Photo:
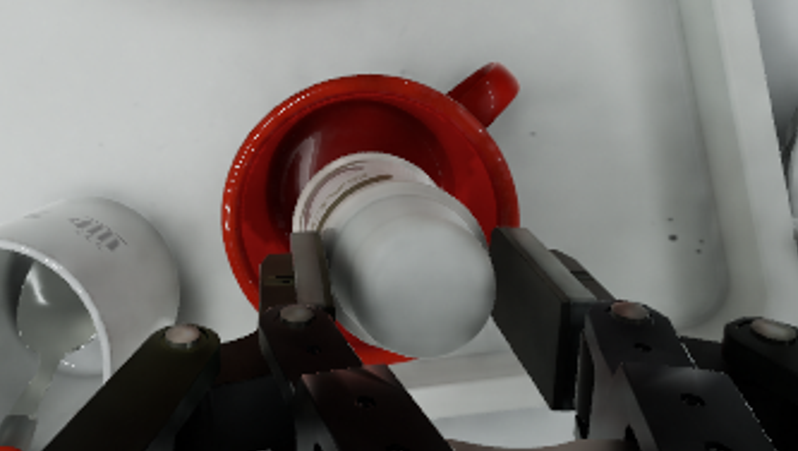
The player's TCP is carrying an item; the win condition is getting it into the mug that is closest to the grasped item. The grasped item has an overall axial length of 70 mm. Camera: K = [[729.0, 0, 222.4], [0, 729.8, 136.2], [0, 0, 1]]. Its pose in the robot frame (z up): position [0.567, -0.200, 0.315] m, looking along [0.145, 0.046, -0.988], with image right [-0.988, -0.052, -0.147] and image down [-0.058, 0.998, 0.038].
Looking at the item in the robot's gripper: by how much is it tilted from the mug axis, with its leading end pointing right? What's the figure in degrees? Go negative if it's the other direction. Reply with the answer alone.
-6
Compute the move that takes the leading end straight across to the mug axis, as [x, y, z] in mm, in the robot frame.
[0.6, 0.2, 0.0]
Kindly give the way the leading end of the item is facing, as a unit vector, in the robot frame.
[0.10, 0.00, -0.99]
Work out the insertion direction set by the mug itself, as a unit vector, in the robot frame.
[0.00, 0.00, -1.00]
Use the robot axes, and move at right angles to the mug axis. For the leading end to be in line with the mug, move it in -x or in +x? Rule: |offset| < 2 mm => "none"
none
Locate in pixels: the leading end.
[370, 229]
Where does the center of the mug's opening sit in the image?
[366, 222]
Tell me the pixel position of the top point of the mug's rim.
[367, 89]
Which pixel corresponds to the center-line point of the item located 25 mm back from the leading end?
[385, 246]
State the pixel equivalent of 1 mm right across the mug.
3.3
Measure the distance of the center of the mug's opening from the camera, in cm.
23.2 cm
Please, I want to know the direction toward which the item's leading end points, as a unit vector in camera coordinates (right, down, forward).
[0.05, -0.04, 1.00]
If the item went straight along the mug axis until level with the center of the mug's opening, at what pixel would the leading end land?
[368, 222]
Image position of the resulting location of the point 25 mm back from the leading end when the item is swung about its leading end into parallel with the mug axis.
[375, 245]
